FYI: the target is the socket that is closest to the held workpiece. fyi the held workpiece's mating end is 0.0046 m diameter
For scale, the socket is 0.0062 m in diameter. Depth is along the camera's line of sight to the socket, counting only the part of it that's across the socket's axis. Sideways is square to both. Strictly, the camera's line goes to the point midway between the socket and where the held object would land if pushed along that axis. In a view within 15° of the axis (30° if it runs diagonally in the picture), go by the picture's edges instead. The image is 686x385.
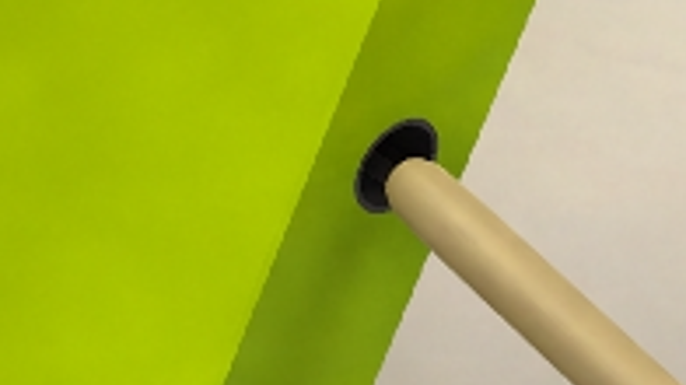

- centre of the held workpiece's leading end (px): [405, 178]
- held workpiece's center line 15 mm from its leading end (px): [550, 313]
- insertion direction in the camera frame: [-0.73, -0.50, 0.47]
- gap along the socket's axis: 3 mm
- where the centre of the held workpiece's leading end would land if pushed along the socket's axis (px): [376, 157]
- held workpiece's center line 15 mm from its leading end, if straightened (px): [561, 293]
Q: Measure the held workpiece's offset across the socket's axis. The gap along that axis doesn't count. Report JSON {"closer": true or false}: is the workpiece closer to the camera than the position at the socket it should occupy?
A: {"closer": true}
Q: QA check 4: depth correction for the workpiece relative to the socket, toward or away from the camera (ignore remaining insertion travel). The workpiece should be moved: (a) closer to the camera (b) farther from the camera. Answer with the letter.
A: b
